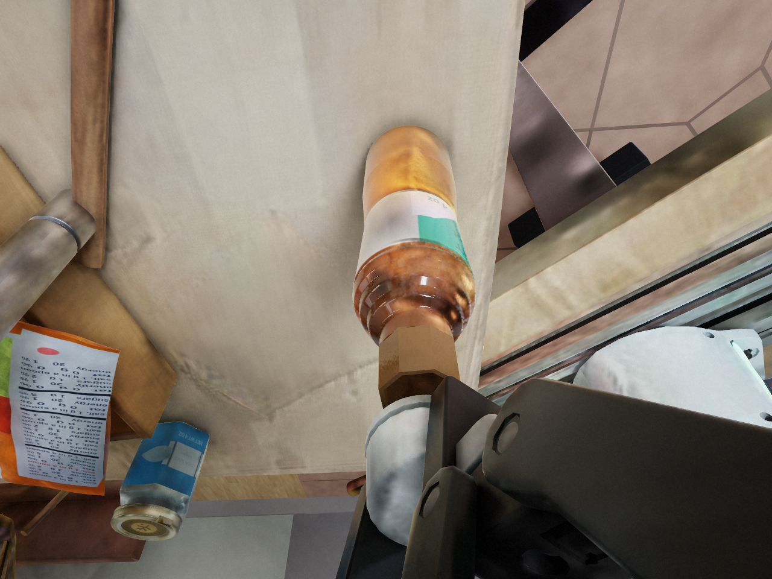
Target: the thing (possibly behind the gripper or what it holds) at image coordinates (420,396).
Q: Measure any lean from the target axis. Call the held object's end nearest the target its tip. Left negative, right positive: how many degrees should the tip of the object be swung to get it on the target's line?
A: 1.9°

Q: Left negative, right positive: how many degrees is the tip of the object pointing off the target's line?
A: -1.9°

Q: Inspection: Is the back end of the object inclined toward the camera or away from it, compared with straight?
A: The back end is inclined 20.0° toward the camera.

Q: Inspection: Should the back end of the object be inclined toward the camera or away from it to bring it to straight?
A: The back end should be inclined 20.0° away from the camera.

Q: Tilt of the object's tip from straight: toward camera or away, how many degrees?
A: Away, 20.0°
